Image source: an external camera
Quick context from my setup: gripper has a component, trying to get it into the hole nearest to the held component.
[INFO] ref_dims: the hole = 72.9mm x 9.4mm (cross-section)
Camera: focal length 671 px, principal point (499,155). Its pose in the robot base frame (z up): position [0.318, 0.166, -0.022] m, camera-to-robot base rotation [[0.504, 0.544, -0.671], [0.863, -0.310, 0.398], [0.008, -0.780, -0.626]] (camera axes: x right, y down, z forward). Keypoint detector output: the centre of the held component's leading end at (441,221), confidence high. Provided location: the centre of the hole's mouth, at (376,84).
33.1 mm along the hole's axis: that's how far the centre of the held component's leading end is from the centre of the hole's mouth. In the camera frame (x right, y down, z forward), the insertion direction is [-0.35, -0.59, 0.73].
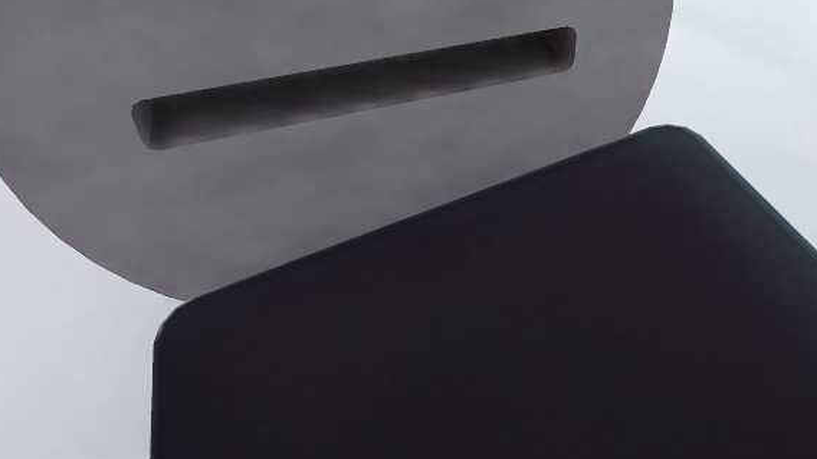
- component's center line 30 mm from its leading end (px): (528,422)
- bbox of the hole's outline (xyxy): [132, 29, 576, 145]
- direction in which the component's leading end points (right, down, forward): [-0.35, -0.59, 0.73]
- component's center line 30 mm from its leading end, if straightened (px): (527,422)
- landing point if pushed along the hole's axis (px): (384,91)

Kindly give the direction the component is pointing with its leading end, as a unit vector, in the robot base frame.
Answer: [-0.99, 0.17, 0.00]

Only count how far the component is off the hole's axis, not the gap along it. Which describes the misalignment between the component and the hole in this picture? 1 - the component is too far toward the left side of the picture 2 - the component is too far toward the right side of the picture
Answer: 2

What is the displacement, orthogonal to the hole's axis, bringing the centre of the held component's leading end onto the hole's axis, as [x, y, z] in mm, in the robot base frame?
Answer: [-0.2, -1.3, 1.6]

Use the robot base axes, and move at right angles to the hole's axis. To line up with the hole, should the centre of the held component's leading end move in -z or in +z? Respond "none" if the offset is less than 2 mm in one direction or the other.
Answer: none

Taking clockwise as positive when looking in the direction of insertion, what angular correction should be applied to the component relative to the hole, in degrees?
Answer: 9°

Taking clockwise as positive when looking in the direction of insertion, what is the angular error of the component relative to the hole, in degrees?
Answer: -9°

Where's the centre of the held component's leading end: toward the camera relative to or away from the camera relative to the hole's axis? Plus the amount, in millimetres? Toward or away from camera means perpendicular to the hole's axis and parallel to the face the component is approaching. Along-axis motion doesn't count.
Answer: away, 1.8 mm

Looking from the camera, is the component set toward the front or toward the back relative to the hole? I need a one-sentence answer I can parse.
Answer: It is set toward the back.

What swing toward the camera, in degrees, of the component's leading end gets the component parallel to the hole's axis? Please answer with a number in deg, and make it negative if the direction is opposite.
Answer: 0

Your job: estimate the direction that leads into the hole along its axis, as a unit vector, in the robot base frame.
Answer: [-0.99, 0.17, 0.00]
